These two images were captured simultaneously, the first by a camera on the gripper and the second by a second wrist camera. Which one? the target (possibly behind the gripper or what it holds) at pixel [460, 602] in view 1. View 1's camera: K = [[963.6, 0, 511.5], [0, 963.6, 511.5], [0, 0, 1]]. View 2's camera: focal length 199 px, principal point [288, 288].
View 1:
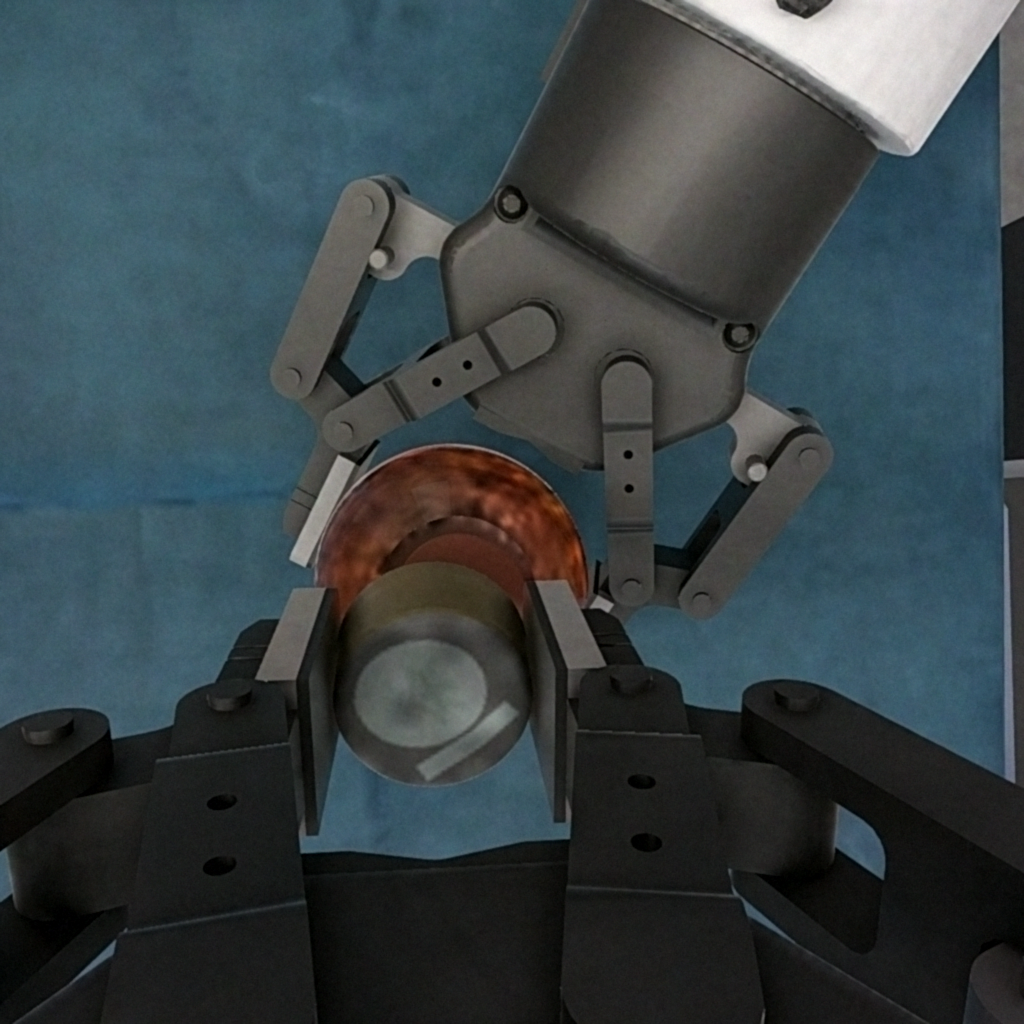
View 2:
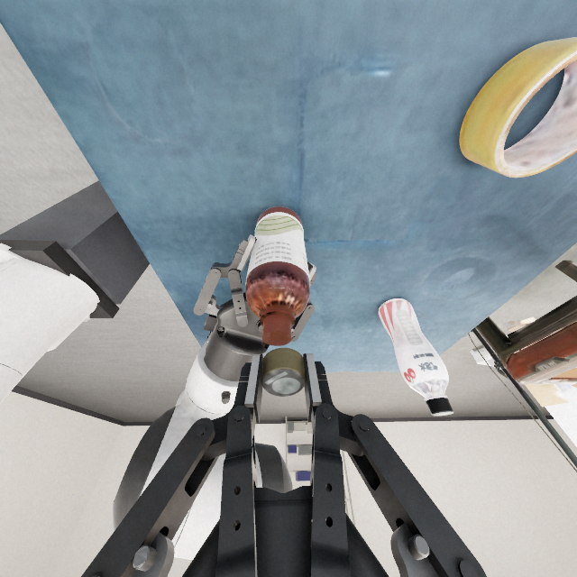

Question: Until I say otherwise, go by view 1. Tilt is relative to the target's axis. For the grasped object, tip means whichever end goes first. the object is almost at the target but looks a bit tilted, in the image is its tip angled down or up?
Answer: its tip is angled up.

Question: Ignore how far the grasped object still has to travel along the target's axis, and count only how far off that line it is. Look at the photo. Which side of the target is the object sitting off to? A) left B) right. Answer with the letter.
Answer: A

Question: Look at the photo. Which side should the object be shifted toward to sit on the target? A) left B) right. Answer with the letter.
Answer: B

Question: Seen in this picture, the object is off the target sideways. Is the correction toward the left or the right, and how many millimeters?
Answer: Toward the right, 5.4 mm

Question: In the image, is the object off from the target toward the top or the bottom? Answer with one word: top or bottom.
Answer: bottom

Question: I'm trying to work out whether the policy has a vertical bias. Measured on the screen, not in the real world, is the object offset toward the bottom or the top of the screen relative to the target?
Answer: Bottom

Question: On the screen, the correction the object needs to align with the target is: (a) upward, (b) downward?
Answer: (a) upward
